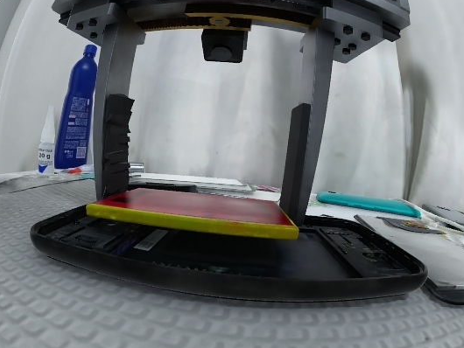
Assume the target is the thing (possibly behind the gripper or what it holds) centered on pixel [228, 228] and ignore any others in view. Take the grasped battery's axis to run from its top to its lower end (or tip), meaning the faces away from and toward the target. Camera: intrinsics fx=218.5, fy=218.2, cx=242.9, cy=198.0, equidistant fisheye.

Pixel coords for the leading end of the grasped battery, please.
[194, 212]
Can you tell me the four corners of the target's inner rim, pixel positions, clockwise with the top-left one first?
[21, 228], [115, 195], [352, 219], [437, 271]
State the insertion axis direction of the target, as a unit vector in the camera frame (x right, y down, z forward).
[-0.10, 0.98, 0.17]
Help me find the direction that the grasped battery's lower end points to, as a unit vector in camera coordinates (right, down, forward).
[-0.10, 0.98, 0.17]
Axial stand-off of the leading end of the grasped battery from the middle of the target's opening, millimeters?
1.5 mm
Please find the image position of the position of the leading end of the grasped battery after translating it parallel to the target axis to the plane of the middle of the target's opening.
[194, 215]
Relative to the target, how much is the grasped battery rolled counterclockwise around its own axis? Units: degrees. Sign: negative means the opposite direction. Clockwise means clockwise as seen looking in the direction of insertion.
+1
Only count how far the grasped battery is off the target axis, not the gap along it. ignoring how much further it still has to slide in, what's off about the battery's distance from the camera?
it's too far
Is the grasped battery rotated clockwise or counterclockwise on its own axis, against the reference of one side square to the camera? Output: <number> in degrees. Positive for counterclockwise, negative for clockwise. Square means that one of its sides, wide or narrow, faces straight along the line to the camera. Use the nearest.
-11
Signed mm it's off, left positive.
13.7 mm
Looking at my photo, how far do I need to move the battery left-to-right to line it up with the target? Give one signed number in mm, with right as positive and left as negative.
+13.7 mm
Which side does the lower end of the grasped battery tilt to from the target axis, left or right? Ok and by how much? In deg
0 degrees
